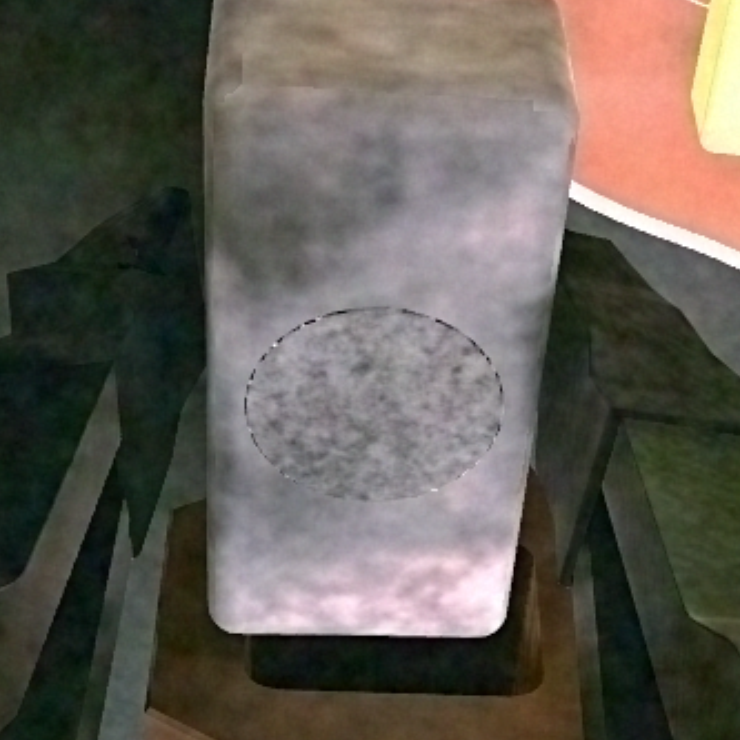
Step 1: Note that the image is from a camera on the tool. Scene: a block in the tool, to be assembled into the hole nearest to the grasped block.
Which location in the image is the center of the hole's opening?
(395, 611)
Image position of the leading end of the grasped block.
(357, 571)
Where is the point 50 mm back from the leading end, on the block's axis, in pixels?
(384, 171)
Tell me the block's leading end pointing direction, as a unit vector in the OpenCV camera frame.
[-0.12, 0.73, 0.67]
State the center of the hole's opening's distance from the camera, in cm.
19.7 cm
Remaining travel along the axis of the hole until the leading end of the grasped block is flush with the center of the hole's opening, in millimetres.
4.0 mm
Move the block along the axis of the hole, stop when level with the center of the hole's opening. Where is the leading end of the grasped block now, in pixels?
(355, 597)
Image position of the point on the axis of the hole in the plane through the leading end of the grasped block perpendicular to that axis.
(398, 585)
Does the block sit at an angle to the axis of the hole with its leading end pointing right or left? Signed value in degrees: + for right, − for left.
1
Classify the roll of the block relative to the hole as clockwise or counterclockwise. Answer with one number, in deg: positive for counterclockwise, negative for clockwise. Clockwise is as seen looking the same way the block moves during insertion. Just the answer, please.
1
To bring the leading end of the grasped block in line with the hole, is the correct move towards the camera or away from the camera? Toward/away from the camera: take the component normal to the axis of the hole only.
Towards
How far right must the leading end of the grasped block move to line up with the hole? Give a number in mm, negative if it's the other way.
4.4
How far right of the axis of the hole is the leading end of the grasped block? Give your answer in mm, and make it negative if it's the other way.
-4.4
